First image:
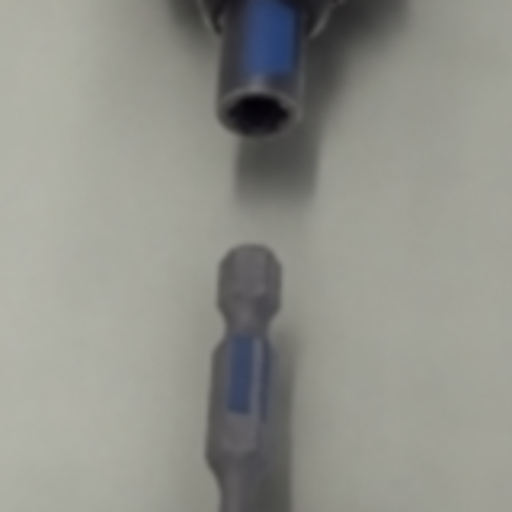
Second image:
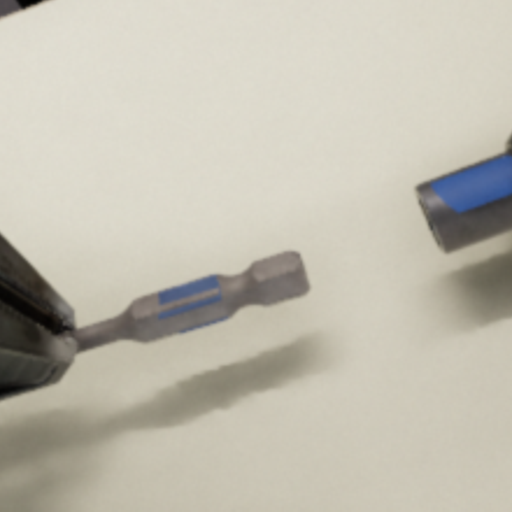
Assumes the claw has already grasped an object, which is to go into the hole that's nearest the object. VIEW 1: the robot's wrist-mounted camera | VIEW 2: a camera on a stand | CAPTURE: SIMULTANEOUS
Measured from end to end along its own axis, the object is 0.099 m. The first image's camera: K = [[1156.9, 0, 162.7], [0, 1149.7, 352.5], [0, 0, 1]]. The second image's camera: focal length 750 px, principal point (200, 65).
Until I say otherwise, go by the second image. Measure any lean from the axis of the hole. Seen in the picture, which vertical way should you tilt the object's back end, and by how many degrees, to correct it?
Down, 3°
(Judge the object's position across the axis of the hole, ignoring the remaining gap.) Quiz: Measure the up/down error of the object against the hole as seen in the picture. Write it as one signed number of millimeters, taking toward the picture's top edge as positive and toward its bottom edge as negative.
-0.6 mm
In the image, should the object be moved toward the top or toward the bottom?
Top
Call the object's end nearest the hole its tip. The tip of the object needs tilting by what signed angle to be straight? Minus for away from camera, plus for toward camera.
+4°
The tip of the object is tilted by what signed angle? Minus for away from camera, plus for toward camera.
-4°
